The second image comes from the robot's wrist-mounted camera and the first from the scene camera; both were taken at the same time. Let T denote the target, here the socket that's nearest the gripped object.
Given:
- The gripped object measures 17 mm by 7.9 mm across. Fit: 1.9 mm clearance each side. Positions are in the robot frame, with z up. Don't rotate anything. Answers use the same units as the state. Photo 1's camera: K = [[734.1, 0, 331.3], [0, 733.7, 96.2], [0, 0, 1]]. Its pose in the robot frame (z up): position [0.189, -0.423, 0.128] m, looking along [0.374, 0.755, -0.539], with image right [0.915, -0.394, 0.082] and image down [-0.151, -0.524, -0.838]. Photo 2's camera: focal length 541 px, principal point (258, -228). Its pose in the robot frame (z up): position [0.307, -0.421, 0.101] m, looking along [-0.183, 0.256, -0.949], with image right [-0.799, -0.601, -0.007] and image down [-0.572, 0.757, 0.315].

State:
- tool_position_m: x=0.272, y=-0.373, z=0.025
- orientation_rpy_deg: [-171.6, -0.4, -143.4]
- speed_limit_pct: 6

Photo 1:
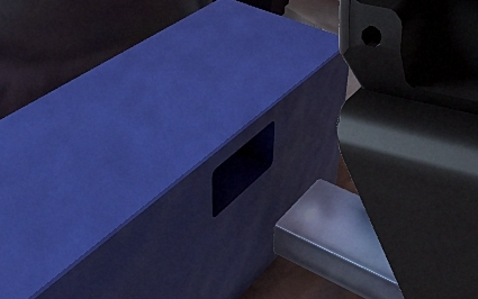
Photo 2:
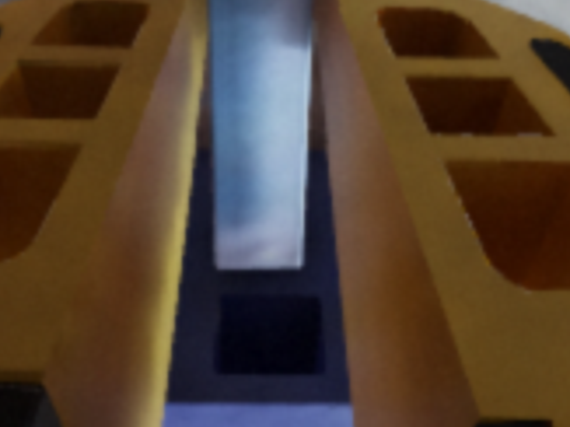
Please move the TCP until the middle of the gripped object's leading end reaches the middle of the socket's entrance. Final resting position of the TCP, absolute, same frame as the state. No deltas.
x=0.264, y=-0.365, z=0.033

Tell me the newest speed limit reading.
6%

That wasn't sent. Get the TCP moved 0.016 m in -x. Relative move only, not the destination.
x=-0.016, y=0.000, z=0.000
